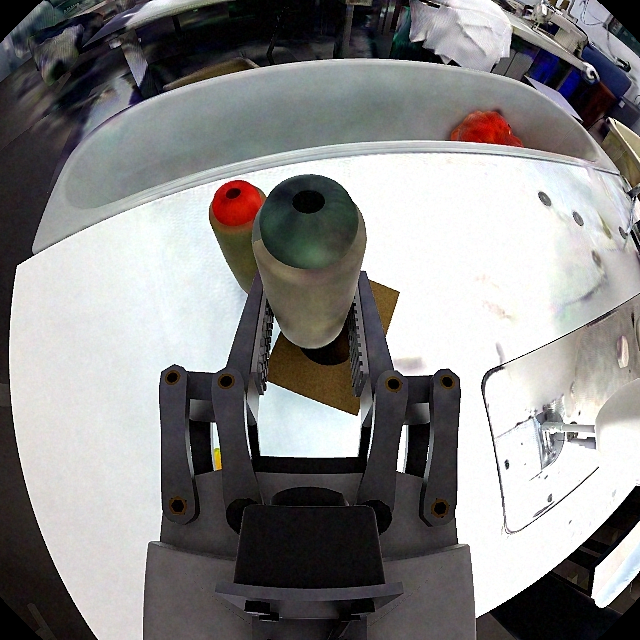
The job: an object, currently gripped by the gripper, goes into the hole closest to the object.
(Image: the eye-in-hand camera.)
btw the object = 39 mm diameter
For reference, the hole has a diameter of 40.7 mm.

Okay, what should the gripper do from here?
Move the object 11.3 mm right and 7.4 mm down in the image. Then push it straight in.
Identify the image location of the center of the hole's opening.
[329, 332]
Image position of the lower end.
[311, 318]
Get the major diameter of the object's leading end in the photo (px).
62
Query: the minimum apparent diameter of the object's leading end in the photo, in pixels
59
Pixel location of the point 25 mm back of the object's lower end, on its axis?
[311, 306]
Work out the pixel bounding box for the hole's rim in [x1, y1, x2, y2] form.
[296, 301, 361, 365]
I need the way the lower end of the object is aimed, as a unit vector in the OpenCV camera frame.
[-0.02, 0.24, 0.97]
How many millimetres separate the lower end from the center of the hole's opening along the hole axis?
Hard to tell from nearly end-on: about 0 to 11 mm. A side view would help.
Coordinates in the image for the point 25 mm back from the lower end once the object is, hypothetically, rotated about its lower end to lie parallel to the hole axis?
[312, 306]
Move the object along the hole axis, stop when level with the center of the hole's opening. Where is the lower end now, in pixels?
[311, 321]
